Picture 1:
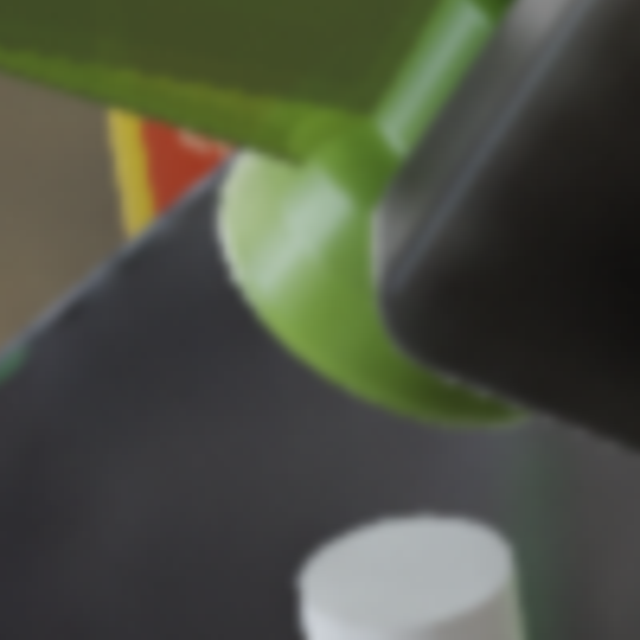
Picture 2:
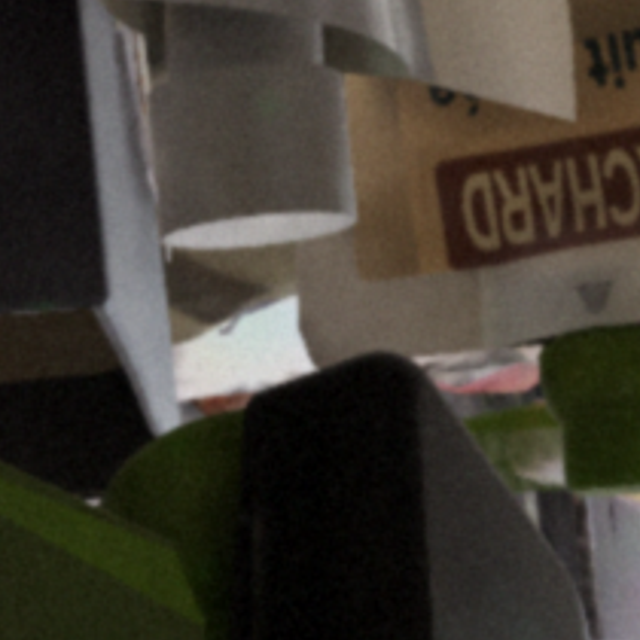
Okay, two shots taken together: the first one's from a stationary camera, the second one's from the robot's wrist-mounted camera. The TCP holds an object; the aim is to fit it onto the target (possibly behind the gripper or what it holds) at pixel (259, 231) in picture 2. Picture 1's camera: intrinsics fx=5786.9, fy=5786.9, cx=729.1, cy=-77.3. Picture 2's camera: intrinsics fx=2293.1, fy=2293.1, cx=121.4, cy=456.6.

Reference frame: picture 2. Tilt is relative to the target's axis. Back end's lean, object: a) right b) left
b
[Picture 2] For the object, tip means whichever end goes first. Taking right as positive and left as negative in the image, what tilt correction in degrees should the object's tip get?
-3.1°
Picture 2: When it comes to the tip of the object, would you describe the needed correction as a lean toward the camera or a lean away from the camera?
Toward
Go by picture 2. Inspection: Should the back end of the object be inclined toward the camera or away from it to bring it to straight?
The back end should be inclined 34.4° away from the camera.
